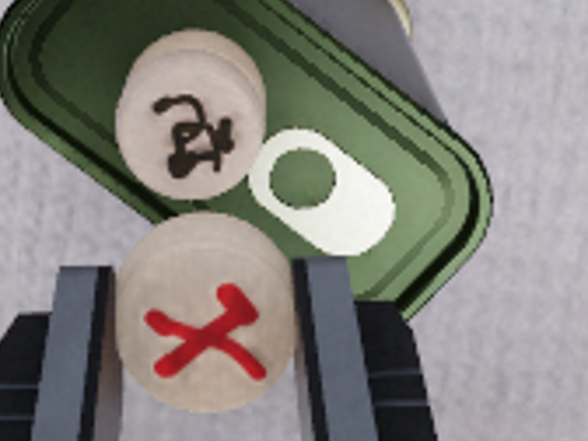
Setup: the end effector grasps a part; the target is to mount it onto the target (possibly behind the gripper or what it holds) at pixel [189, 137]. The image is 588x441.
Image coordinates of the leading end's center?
(205, 290)

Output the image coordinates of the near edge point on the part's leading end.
(207, 207)

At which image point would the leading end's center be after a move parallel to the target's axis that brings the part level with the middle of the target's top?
(206, 170)

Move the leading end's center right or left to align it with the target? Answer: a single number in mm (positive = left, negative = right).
+3.0

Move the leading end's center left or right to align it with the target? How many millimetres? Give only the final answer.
3.0 mm left

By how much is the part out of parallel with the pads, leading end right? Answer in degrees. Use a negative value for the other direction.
-0.1

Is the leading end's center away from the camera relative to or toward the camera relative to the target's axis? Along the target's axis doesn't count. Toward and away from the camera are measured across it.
Away

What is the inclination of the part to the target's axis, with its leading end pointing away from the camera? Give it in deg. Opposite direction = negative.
+4.2
